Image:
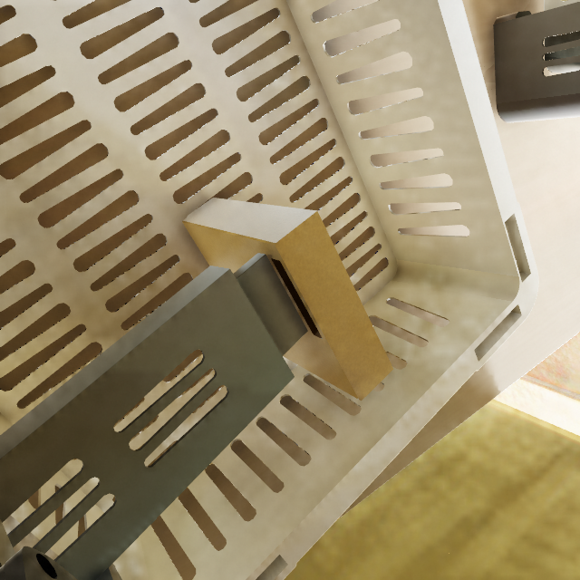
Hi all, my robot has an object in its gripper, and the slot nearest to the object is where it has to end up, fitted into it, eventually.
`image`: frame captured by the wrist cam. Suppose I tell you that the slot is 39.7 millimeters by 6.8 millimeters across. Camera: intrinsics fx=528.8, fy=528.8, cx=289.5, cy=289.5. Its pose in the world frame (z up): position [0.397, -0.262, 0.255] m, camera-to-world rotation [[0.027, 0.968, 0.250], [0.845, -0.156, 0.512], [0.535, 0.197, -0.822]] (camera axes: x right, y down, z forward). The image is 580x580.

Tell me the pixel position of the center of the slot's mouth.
[297, 299]
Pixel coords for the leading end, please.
[283, 293]
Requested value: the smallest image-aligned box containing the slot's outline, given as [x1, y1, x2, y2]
[270, 258, 322, 339]
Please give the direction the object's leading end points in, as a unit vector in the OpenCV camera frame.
[0.67, -0.61, 0.43]
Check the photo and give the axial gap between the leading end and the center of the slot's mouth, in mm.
2.7
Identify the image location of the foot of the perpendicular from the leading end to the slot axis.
[292, 304]
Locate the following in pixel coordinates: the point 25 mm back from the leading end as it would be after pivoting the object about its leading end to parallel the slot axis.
[234, 333]
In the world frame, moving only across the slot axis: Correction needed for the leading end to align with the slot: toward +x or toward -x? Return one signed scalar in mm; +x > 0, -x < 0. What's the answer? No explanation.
4.1
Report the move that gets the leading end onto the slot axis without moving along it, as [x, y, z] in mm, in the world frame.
[4.1, 2.3, 2.7]
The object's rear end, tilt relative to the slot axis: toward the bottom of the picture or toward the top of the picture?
down
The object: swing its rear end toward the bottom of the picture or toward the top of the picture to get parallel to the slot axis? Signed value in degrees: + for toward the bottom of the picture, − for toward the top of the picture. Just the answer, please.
-3
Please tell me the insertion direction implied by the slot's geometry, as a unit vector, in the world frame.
[-0.48, 0.88, 0.00]
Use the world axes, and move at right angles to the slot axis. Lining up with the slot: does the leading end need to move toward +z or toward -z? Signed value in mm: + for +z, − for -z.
2.7
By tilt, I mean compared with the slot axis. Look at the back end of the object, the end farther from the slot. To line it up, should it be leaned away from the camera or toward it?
Away
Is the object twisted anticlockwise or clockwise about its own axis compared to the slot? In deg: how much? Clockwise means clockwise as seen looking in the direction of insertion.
1° anticlockwise
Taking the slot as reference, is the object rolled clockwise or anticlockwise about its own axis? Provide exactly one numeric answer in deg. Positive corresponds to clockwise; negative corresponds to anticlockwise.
-1
